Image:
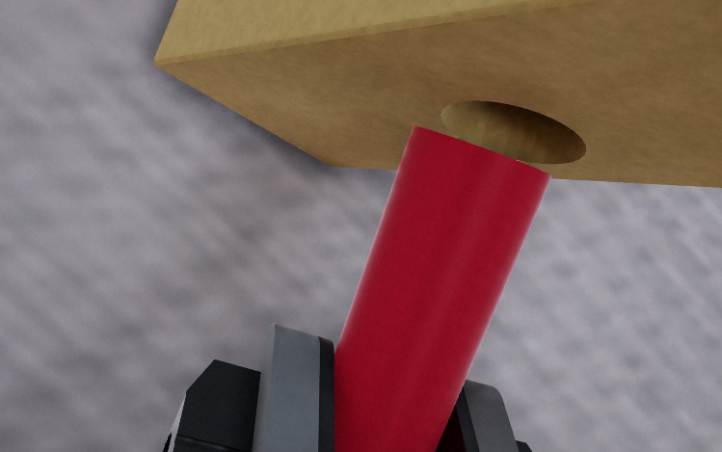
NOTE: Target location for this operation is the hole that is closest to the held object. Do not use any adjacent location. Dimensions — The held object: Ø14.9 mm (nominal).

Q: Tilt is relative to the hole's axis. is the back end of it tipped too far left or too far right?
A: left

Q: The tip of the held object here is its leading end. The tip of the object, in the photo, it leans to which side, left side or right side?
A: right

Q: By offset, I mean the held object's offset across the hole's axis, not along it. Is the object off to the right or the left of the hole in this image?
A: The left

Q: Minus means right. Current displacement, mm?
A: 2.5 mm

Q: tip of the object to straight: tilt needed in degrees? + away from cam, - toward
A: +16°

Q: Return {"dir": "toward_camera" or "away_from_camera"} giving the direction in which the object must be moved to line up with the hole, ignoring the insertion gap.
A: {"dir": "away_from_camera"}

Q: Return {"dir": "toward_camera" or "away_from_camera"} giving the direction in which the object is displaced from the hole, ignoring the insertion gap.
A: {"dir": "toward_camera"}
